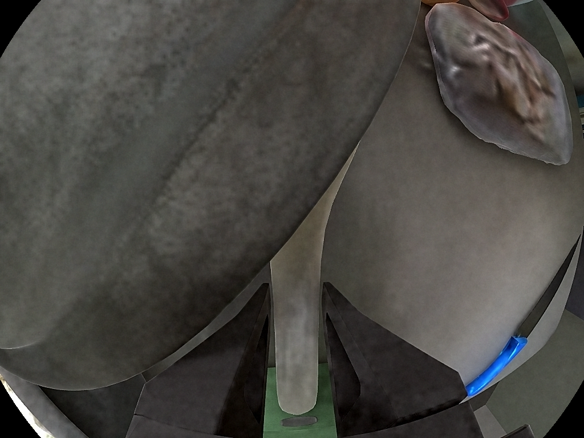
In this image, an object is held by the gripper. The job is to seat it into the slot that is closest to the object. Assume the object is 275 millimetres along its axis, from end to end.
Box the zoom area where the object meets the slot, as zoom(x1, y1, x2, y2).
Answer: zoom(260, 328, 370, 438)
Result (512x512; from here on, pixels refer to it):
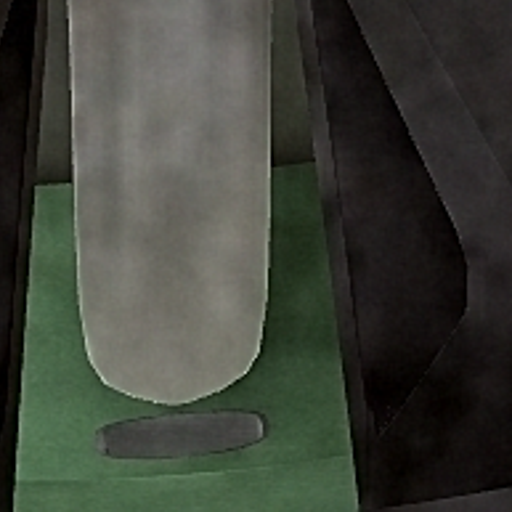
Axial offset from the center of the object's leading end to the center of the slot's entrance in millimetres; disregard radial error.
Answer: 18 mm
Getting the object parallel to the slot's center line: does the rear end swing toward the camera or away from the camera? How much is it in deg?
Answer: Away, 1°
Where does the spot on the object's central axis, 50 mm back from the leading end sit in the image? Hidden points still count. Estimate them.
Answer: (172, 192)
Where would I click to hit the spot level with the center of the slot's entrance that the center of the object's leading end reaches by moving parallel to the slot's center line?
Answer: (180, 436)
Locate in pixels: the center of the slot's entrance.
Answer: (181, 435)
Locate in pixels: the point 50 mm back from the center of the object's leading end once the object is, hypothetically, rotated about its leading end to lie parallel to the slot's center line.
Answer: (151, 188)
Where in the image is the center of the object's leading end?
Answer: (174, 384)
